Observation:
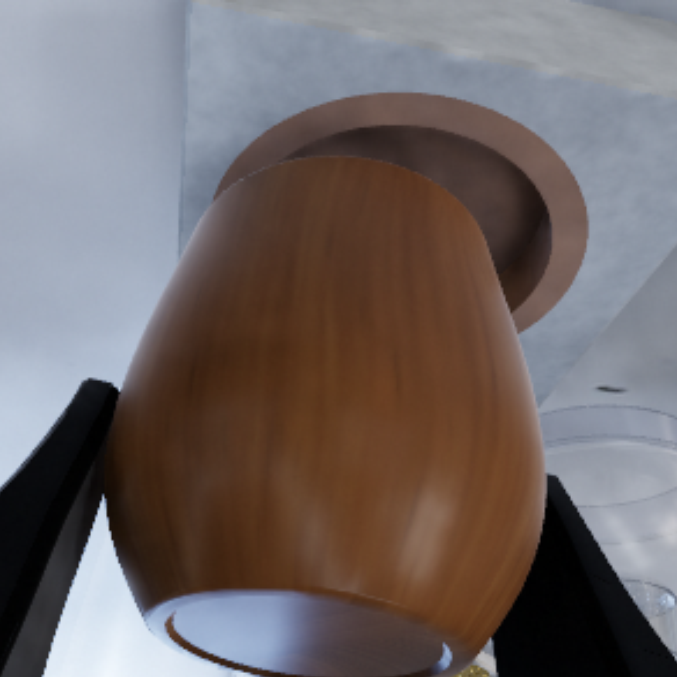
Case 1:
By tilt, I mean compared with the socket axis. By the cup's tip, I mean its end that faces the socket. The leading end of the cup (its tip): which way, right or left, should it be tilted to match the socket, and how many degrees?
Right, 2°
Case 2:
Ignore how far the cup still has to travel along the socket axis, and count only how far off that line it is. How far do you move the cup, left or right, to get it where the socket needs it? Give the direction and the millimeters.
11.5 mm right
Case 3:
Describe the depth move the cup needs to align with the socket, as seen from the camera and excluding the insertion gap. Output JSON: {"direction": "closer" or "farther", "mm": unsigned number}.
{"direction": "farther", "mm": 7.4}
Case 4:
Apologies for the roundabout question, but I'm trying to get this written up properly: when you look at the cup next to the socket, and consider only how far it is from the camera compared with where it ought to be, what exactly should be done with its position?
Move it farther from the camera
